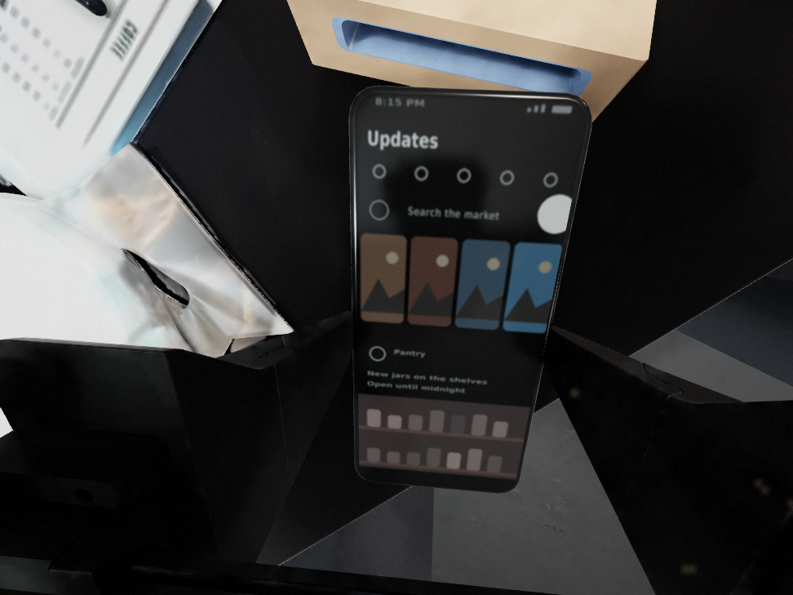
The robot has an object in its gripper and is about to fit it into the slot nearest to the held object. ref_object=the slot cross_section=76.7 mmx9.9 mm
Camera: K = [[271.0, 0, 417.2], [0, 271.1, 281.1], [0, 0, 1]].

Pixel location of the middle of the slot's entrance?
(458, 59)

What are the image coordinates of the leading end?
(470, 91)

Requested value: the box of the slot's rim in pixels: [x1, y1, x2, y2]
[339, 18, 585, 98]

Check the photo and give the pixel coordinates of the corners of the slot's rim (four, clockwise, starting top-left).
(339, 18), (585, 71), (567, 98), (347, 49)

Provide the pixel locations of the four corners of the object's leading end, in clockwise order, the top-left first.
(361, 82), (586, 90), (572, 100), (367, 92)

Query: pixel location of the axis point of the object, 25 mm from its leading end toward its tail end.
(462, 177)

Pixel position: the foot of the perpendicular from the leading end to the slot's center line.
(450, 91)

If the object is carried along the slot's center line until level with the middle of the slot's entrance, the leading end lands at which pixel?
(477, 59)

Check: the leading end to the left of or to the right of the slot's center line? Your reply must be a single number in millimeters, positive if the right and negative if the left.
6.1

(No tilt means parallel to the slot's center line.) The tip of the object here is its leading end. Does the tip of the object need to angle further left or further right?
Further right

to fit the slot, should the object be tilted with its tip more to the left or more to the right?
right

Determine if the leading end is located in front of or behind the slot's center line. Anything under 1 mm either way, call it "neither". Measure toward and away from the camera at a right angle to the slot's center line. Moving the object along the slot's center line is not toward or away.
in front

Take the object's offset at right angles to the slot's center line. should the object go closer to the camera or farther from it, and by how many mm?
farther from the camera, 1.6 mm

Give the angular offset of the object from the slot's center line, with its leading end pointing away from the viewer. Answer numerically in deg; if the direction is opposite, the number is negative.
-24

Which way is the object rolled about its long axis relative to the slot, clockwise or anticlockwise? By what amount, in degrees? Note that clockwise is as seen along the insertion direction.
0 deg

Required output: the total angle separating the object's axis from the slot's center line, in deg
26

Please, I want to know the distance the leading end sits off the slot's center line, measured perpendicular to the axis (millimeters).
6.3
